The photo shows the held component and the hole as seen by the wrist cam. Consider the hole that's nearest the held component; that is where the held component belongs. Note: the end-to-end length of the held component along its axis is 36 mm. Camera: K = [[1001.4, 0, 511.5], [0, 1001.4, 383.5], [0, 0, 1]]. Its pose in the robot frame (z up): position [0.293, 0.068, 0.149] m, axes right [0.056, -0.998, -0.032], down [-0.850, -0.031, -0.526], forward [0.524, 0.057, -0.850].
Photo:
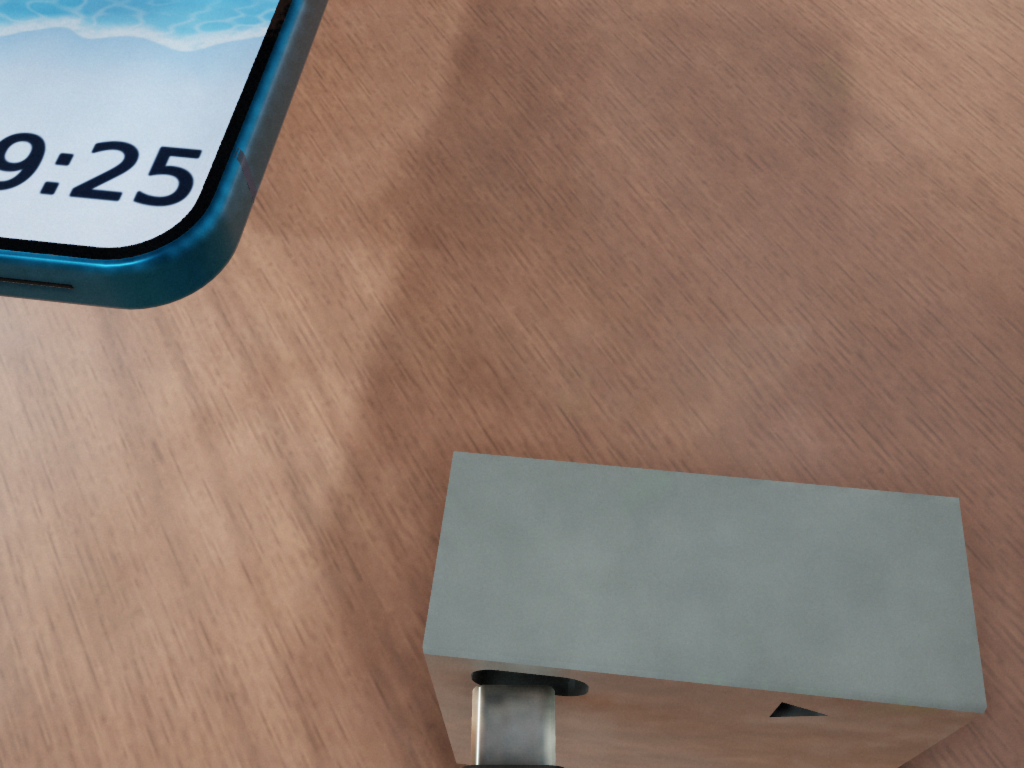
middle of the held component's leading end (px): (513, 687)
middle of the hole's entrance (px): (529, 683)
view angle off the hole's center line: 75 degrees

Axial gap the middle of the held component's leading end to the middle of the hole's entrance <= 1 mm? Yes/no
yes
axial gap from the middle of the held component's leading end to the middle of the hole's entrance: 0.6 mm
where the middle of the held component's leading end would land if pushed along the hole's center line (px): (514, 681)

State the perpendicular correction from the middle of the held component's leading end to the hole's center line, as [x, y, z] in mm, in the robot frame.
[-0.1, -1.6, -0.1]

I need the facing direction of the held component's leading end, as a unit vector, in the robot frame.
[1.00, 0.05, -0.01]

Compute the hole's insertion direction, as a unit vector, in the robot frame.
[1.00, -0.05, 0.00]

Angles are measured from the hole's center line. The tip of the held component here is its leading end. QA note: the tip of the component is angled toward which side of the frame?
Left

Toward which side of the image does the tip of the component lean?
Left
